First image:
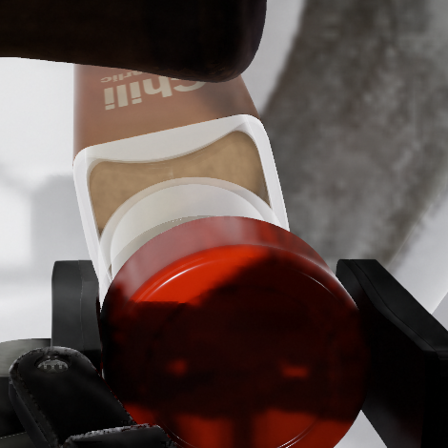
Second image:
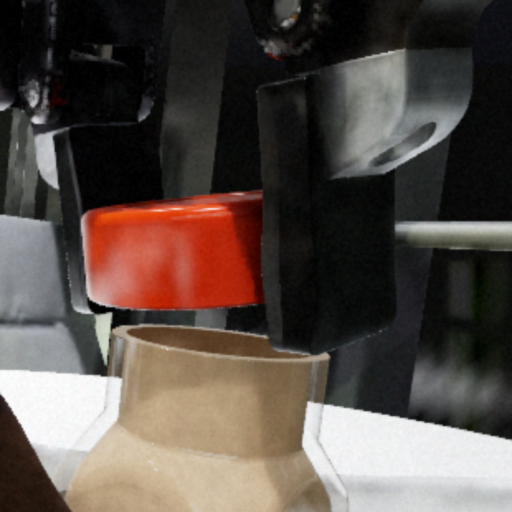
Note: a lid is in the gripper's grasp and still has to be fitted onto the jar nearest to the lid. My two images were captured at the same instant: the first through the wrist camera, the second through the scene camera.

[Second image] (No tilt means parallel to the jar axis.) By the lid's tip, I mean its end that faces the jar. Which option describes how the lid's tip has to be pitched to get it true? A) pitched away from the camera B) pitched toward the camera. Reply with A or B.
B
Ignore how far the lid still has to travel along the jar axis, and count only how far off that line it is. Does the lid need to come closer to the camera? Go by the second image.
Yes.
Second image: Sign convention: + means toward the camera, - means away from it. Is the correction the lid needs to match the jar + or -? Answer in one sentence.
The correction is +.
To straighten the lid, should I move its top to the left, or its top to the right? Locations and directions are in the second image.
Top to the right
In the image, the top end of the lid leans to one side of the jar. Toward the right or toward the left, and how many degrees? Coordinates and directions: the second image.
Toward the left, 10°
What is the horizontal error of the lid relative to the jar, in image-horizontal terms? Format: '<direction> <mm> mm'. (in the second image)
left 2 mm
